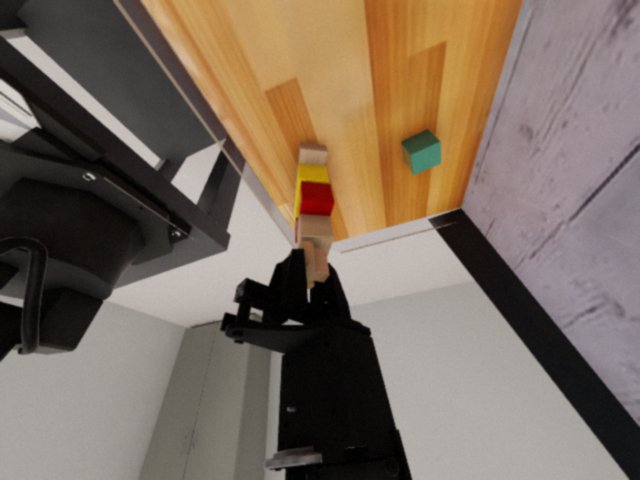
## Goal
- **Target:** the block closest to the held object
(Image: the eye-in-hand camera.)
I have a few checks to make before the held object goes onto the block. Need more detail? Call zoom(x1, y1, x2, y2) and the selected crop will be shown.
zoom(260, 200, 360, 300)
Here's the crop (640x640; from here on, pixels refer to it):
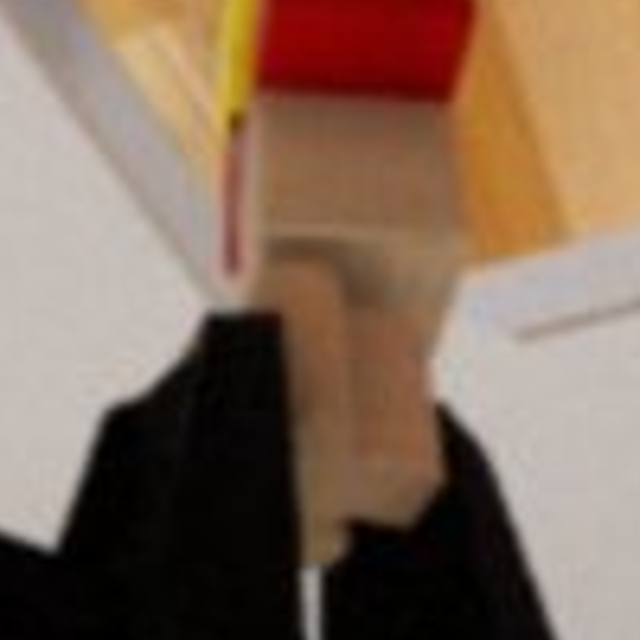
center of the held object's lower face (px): (298, 344)
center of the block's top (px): (353, 305)
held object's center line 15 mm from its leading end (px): (301, 431)
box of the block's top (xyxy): [240, 234, 477, 367]
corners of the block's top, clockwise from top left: (261, 234), (477, 244), (433, 367), (240, 362)
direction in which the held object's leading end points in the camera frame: [-0.07, -0.69, 0.72]
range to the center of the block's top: 18.5 cm
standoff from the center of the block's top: 7.9 mm
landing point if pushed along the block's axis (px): (295, 298)
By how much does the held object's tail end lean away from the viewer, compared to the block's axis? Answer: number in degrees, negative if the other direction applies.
-6
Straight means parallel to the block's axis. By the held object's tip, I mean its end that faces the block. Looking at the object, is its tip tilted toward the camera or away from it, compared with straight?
away
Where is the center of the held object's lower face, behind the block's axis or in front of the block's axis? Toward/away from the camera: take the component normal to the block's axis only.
in front
